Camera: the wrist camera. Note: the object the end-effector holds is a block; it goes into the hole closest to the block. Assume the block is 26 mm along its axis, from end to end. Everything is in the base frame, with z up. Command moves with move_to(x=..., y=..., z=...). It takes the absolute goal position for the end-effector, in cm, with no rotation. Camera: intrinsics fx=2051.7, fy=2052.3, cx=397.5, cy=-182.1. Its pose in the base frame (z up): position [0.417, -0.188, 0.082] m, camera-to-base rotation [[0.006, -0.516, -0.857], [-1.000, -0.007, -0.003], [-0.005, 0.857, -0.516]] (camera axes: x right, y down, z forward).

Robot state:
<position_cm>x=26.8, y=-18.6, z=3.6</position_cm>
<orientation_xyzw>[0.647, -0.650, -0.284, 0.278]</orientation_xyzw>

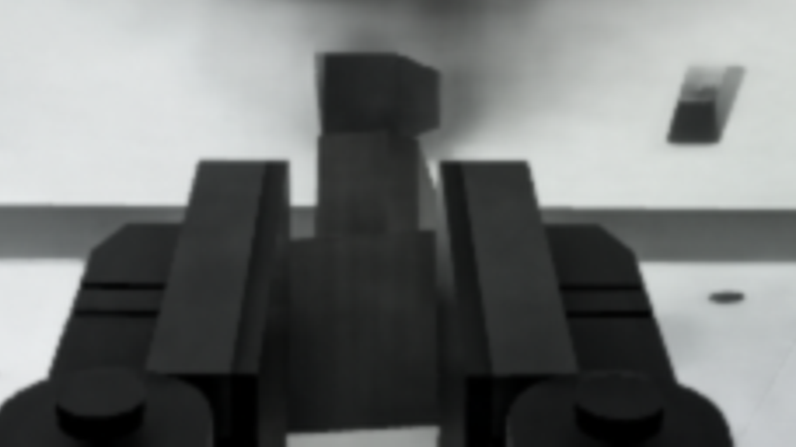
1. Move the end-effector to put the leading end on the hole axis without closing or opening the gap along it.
move_to(x=27.7, y=-18.6, z=3.6)
